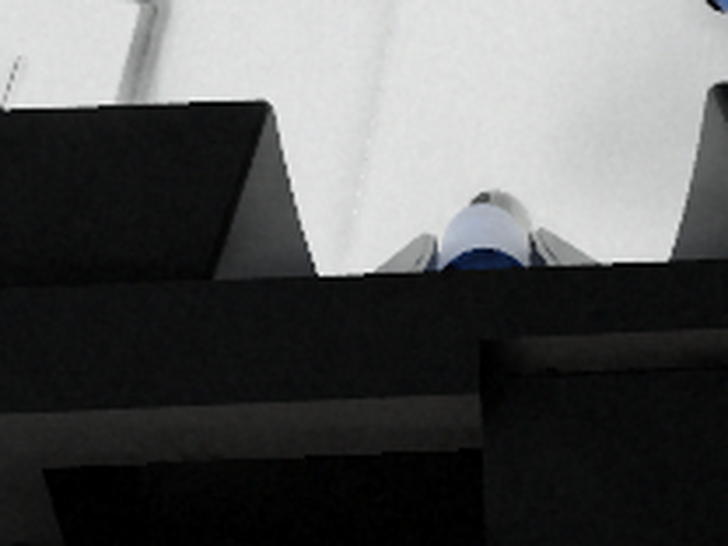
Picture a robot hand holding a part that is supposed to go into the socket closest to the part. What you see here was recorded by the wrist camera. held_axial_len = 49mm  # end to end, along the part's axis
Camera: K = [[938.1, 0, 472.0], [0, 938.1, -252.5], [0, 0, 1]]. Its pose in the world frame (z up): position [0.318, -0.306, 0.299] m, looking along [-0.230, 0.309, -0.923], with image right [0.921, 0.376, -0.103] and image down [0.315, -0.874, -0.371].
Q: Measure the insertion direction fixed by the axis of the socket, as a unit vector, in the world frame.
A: [0.00, 0.00, -1.00]
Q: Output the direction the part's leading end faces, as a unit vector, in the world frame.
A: [-0.11, 0.00, -0.99]
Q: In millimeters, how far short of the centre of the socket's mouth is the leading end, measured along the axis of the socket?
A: Unclear from nearly end-on: probably 20 to 43 mm. A side view would settle it.
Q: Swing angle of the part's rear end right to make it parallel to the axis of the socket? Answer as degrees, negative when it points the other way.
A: -6
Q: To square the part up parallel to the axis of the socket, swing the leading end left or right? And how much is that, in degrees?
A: right, 6 degrees
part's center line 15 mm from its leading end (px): (484, 265)
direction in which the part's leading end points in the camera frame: [0.01, 0.33, 0.94]
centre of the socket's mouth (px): (495, 233)
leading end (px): (484, 250)
